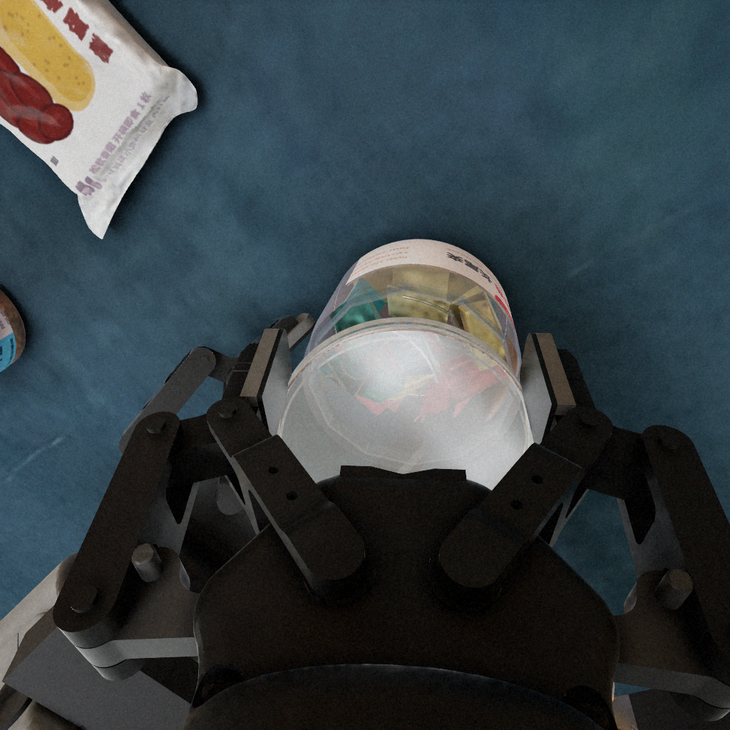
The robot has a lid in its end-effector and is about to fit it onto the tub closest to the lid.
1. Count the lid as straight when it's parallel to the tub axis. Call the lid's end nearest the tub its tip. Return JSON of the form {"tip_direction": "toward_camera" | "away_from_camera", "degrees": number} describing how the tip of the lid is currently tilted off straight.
{"tip_direction": "away_from_camera", "degrees": 10}

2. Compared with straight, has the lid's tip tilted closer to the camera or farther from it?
Farther from the camera.

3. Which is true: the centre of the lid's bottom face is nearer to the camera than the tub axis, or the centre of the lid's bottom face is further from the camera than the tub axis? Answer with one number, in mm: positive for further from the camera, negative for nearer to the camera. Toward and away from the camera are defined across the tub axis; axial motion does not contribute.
4

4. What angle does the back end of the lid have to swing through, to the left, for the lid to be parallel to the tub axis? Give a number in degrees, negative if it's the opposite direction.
5

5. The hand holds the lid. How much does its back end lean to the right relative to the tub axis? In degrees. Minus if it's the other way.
5

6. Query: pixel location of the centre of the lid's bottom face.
(401, 437)

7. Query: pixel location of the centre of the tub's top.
(409, 386)

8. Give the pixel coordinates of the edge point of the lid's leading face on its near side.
(416, 316)

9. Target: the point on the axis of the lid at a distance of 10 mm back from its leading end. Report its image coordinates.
(401, 451)

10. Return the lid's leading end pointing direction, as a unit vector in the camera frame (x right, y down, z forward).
[0.05, -0.38, 0.92]

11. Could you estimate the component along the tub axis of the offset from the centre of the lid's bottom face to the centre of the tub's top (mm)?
31

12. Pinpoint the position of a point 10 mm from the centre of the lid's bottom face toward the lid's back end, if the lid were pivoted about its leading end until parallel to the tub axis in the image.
(399, 454)

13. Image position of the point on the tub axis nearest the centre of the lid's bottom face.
(403, 430)

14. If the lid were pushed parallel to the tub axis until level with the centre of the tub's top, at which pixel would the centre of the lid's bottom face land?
(407, 393)
